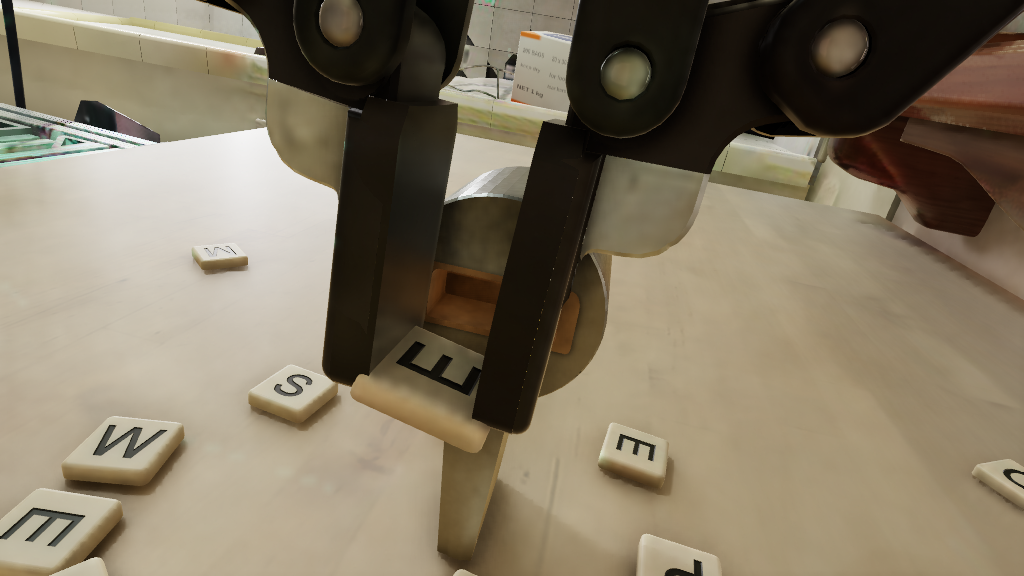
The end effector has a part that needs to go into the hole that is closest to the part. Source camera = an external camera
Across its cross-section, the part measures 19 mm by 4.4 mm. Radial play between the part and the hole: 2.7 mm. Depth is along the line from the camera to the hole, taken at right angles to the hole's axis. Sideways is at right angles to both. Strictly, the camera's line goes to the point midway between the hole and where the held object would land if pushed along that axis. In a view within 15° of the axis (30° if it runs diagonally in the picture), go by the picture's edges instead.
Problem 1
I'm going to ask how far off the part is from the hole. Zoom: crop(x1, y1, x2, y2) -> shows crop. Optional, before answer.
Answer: crop(340, 230, 650, 540)
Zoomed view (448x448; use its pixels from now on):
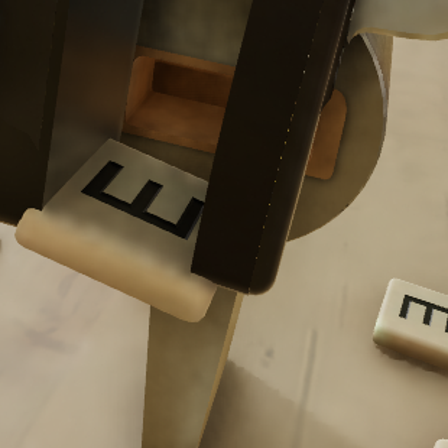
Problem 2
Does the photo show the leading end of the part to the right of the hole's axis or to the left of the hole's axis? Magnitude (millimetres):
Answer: 1.2 mm left
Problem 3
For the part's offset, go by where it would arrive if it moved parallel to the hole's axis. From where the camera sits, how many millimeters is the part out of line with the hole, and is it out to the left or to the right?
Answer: 1.2 mm, to the left
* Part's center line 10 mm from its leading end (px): (141, 220)
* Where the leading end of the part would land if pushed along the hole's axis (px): (199, 128)
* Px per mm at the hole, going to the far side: 7.1
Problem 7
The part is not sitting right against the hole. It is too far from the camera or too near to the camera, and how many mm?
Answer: Too far from the camera, by 3.7 mm.
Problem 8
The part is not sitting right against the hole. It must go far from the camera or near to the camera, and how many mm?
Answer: Near to the camera, by 3.7 mm.
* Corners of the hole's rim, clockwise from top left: (131, 53), (324, 96), (309, 166), (124, 123)
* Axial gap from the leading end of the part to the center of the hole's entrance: 13.8 mm
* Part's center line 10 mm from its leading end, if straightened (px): (140, 227)
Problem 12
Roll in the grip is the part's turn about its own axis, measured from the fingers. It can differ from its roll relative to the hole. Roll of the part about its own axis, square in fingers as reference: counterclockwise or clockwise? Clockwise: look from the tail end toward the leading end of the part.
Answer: Clockwise
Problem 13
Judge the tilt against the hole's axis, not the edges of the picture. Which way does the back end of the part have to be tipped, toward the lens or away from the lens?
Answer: Away from the lens
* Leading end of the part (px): (168, 179)
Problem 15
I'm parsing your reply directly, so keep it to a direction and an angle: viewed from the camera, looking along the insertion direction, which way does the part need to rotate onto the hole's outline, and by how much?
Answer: counterclockwise 12°
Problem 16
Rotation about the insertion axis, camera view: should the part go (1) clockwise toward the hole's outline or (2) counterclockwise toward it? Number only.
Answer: 2
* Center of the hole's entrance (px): (221, 110)
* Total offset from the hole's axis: 3.9 mm
